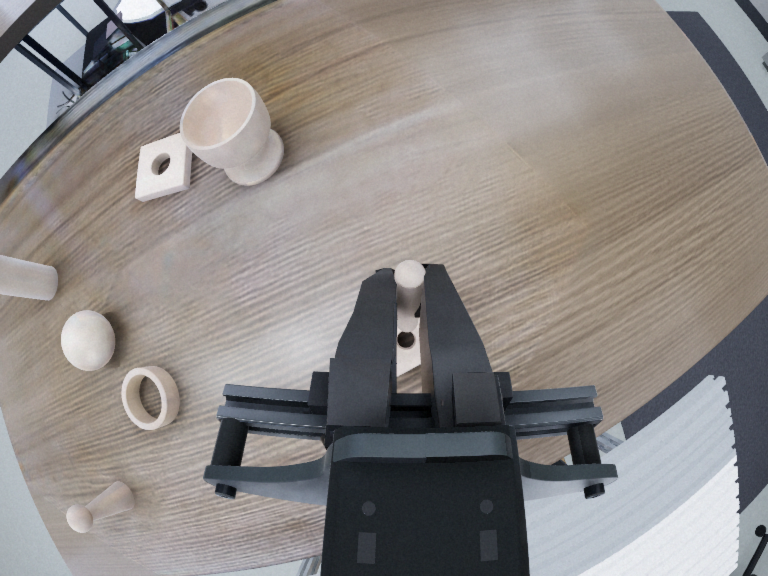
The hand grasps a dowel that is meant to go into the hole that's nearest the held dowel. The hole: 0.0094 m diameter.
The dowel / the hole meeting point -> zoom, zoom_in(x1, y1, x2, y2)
zoom_in(370, 270, 470, 370)
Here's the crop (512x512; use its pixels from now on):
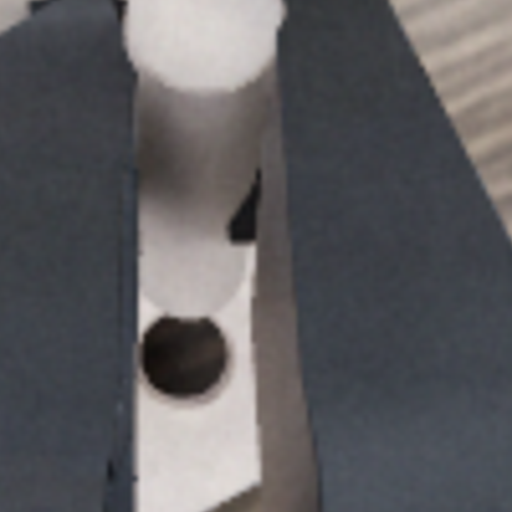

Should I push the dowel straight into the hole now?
Not yet. Tilt the dowel's rear end 16 deg toward the bottom of the picture, pivoting on its leading end. Move the dowel 8.6 mm toward the bottom of the picture. Then slide it straight in.

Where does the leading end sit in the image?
(189, 266)

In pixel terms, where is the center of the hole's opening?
(184, 358)

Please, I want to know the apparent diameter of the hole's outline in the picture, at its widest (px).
101 px

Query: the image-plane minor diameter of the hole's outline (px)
99 px

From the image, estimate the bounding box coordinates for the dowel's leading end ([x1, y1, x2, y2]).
[133, 213, 245, 320]

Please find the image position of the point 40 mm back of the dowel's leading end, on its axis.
(196, 74)

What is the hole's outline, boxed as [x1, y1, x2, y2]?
[134, 308, 234, 408]

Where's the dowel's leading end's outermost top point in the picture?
(189, 213)

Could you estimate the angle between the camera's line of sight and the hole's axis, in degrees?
2 deg

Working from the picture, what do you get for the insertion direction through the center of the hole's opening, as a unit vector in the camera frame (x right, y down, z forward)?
[0.05, 0.11, 0.99]

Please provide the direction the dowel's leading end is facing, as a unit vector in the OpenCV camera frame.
[0.05, 0.37, 0.93]

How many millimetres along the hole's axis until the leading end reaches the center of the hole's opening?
Hard to tell when looking along the axis: roughly 24 to 43 mm. A look from the side would help.

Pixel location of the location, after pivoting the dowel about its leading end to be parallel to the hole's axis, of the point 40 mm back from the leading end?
(196, 255)

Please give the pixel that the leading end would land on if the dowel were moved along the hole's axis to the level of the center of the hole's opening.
(185, 272)

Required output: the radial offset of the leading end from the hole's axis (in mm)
8.6 mm
